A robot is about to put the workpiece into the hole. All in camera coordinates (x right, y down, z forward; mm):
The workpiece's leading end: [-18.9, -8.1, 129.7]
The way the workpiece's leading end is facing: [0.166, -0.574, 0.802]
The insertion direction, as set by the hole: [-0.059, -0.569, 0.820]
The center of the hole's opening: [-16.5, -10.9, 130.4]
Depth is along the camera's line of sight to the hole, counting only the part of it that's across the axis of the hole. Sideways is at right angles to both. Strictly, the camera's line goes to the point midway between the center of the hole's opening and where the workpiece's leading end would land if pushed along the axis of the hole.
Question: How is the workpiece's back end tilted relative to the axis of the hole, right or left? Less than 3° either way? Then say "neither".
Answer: left
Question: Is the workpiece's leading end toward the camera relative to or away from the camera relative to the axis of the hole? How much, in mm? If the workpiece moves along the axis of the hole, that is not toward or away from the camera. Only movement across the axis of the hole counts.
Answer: away, 2.3 mm
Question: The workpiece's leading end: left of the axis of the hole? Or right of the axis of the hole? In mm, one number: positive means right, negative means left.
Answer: -2.1
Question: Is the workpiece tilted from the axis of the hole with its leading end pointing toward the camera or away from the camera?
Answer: toward
